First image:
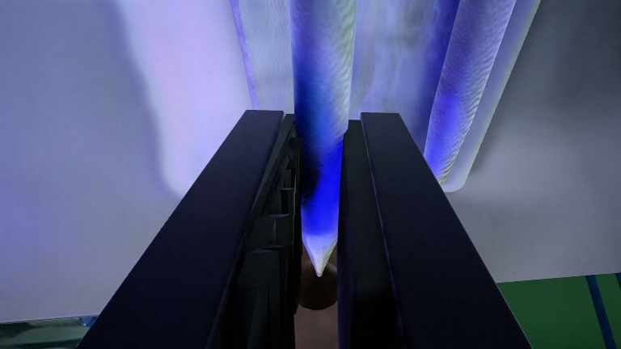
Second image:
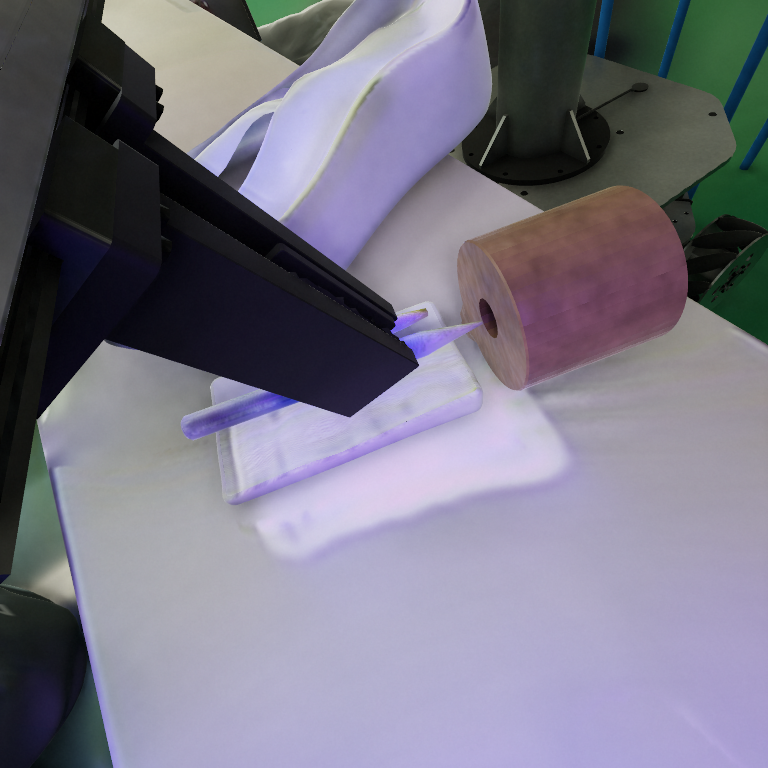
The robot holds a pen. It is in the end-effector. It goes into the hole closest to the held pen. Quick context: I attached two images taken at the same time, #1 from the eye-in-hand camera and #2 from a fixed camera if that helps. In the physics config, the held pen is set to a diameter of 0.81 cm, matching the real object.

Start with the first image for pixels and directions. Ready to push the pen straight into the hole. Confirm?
Yes. It's lined up and straight, so push it straight in.
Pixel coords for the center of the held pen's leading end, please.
(319, 274)
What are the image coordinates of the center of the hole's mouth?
(316, 284)
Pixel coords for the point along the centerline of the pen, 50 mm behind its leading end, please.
(321, 138)
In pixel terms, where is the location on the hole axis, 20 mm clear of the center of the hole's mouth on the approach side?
(314, 243)
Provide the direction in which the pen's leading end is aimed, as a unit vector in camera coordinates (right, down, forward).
[0.01, 0.60, 0.80]
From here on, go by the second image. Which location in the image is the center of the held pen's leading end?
(482, 322)
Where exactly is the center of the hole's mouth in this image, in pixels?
(488, 318)
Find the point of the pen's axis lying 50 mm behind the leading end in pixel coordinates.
(334, 375)
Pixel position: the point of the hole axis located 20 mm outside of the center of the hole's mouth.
(429, 340)
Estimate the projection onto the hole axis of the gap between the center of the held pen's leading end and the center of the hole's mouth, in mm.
2 mm
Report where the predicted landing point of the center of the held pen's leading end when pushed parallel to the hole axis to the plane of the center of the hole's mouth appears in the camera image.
(487, 320)
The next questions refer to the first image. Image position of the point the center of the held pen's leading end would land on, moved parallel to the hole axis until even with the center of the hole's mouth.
(319, 277)
